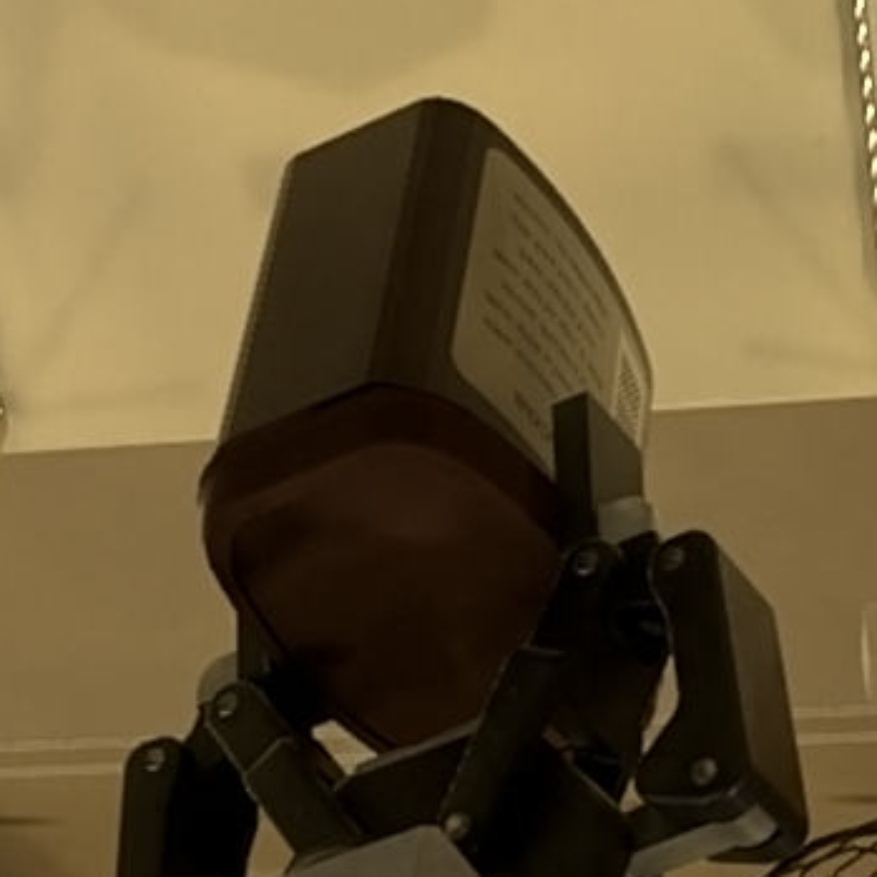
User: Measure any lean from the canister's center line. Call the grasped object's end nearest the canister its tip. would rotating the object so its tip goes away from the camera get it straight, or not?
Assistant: yes
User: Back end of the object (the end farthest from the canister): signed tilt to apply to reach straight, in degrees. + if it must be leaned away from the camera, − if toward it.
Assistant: -4°
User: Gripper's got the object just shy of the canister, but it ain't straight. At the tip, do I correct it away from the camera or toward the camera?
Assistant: Away
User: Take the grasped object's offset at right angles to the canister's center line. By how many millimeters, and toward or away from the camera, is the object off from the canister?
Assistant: 19.9 mm toward the camera.
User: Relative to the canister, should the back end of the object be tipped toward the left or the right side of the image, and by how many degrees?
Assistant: Toward the left side, 5 degrees
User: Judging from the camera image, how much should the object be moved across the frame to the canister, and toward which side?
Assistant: 3.9 mm toward the left
